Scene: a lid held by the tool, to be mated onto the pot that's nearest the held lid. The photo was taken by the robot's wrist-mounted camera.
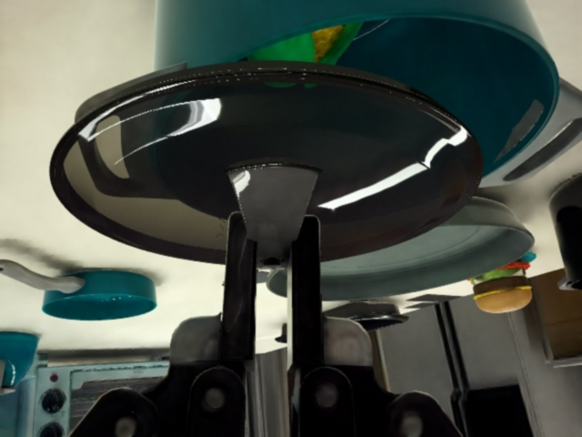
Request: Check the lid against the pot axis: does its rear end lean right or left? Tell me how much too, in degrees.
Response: Left, 4.4°
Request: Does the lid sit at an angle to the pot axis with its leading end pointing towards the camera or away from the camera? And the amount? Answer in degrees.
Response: Away, 2.2°
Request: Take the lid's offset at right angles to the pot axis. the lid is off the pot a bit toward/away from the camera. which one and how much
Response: toward, 3.3 mm
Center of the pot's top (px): (349, 158)
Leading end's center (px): (270, 189)
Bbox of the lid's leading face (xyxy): [63, 58, 468, 251]
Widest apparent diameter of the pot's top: 417 px
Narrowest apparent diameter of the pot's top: 200 px
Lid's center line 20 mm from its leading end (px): (272, 256)
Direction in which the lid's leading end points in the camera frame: [-0.04, -0.92, 0.39]
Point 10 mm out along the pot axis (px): (355, 189)
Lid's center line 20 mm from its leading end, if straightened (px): (278, 256)
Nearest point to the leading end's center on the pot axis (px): (353, 182)
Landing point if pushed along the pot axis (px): (268, 165)
